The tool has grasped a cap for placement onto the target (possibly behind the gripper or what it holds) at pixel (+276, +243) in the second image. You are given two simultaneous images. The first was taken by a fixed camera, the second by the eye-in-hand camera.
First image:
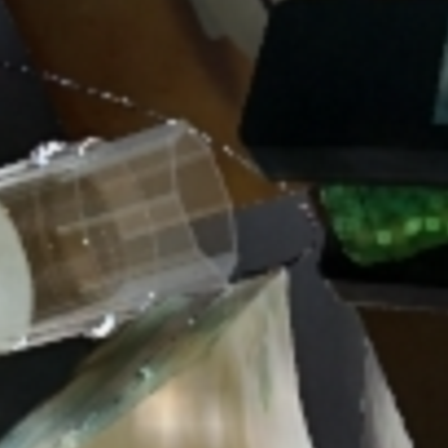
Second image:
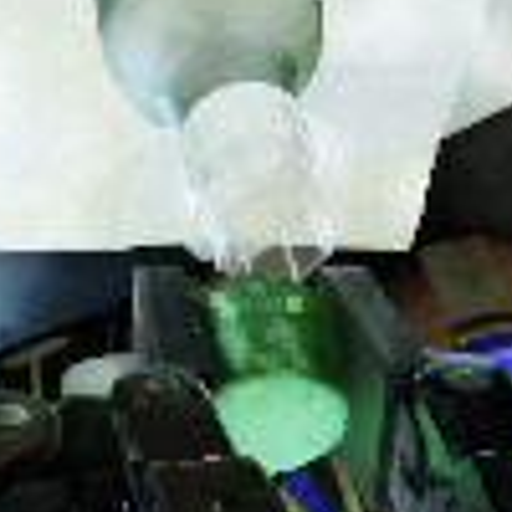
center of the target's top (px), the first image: (204, 199)
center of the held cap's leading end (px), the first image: (335, 166)
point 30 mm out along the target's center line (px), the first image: (436, 127)
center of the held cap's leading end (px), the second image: (247, 329)
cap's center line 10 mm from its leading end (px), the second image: (258, 376)
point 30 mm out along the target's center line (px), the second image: (317, 379)
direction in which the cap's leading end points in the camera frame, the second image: [-0.06, -0.66, 0.75]
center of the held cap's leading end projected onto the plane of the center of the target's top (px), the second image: (231, 265)
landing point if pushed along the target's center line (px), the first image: (225, 200)
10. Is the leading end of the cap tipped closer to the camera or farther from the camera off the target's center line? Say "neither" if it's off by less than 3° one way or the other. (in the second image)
neither
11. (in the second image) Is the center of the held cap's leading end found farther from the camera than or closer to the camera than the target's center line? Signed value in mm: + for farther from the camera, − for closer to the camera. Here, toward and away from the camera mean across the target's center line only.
+2
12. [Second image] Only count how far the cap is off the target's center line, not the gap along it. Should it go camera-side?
Yes.
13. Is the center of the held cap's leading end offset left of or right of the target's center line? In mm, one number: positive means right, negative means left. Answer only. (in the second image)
-8
